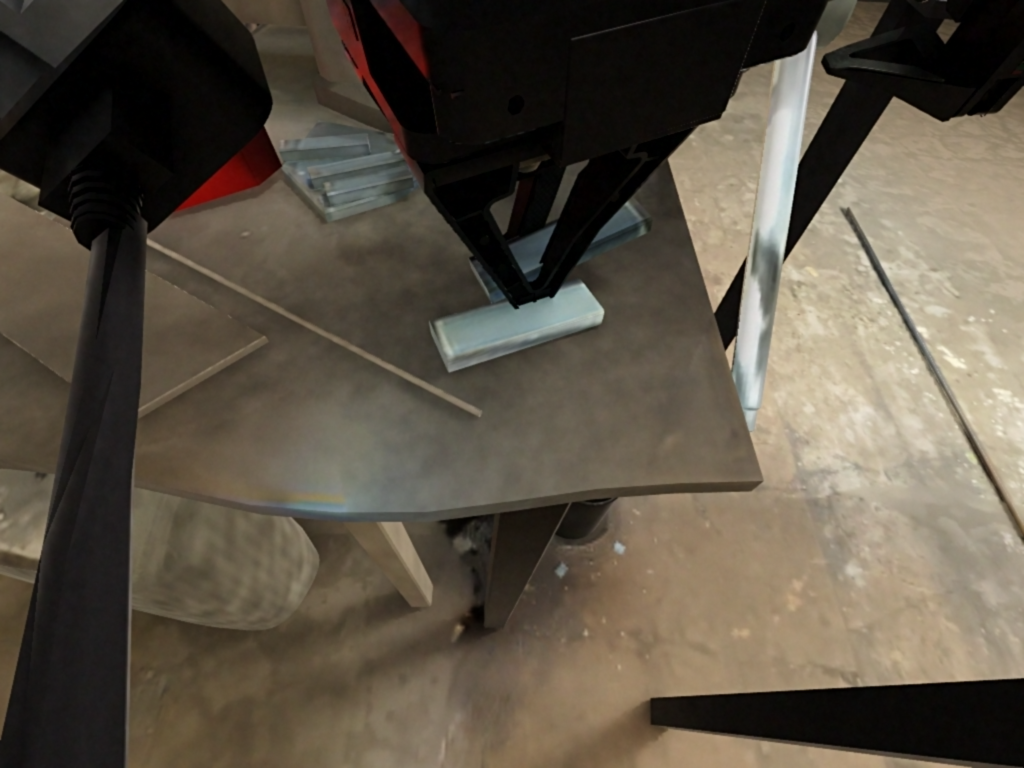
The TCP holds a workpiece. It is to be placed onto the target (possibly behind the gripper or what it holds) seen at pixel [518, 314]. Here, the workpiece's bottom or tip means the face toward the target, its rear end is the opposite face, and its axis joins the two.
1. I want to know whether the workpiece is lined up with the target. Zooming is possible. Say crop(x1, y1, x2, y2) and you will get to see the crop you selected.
crop(260, 50, 700, 490)
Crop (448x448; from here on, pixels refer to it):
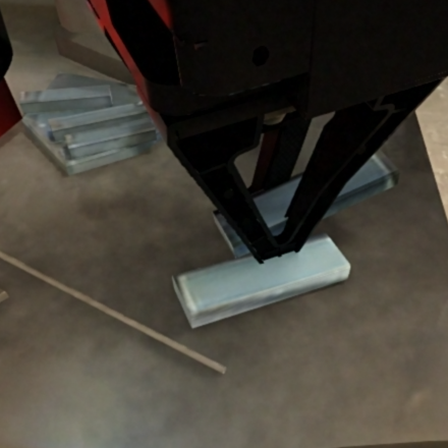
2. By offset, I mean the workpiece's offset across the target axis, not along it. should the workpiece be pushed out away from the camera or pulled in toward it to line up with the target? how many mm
pulled in toward the camera, 24.4 mm
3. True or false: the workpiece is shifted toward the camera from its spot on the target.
False
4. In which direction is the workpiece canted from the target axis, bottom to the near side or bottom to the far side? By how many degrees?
far side, 9 degrees
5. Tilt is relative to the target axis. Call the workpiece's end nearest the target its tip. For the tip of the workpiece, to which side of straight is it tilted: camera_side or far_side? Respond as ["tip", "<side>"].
["tip", "far_side"]
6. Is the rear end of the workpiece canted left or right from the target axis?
left
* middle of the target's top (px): (262, 269)
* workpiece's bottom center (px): (305, 204)
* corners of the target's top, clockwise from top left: (170, 273), (324, 230), (351, 266), (189, 315)
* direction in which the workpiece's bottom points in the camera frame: [0.13, 0.47, 0.88]
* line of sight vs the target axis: 45 degrees
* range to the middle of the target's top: 15.7 cm
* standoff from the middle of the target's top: 9.8 mm
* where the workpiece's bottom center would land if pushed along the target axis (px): (302, 226)
